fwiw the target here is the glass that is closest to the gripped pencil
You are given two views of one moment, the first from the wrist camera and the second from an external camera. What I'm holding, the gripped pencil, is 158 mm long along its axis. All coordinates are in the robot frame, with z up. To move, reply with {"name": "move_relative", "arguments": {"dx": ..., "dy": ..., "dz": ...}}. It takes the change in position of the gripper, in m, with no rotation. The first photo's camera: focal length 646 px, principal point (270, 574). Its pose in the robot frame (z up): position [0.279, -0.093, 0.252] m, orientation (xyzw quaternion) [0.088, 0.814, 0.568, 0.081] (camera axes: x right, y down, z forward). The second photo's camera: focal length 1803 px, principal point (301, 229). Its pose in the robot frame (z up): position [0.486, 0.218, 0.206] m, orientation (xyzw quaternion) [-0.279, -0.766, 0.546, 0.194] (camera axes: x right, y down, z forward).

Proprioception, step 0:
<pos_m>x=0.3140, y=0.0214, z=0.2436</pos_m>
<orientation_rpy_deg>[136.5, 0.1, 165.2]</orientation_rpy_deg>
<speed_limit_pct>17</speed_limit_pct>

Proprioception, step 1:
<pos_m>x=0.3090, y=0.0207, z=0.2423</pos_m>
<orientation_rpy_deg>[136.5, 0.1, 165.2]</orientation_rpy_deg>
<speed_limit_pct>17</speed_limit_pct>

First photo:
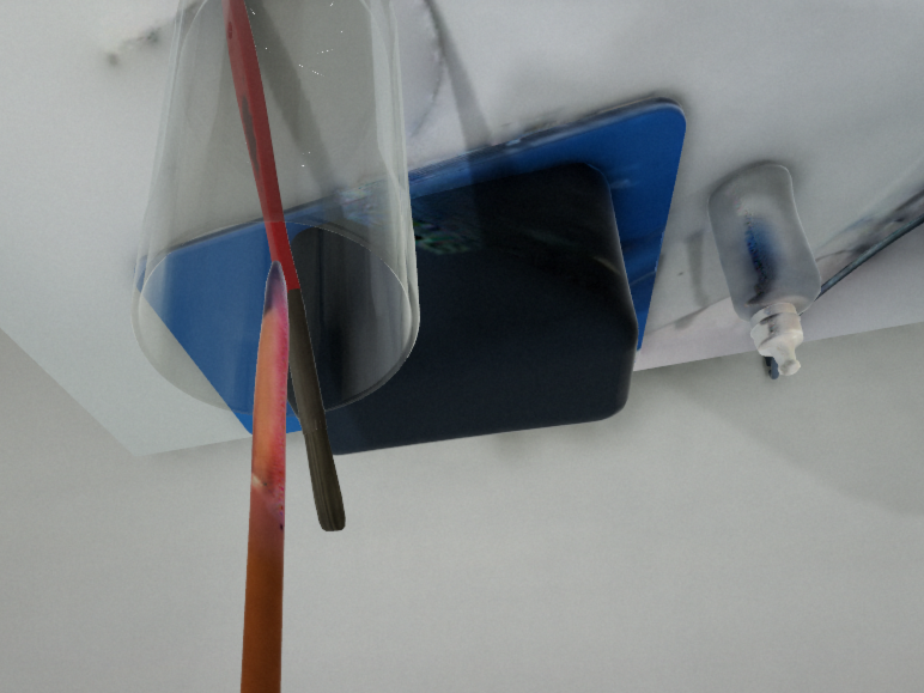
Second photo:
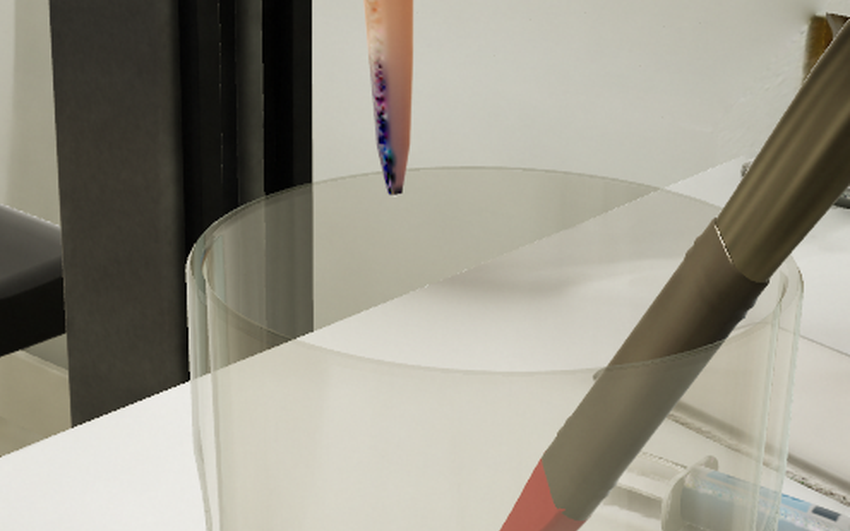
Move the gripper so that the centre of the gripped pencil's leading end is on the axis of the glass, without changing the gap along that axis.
{"name": "move_relative", "arguments": {"dx": 0.0069, "dy": 0.0268, "dz": 0.0000}}
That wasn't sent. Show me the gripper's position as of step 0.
x=0.3140, y=0.0214, z=0.2436
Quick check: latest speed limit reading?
17%
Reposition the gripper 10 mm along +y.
{"name": "move_relative", "arguments": {"dx": 0.0000, "dy": 0.0100, "dz": 0.0000}}
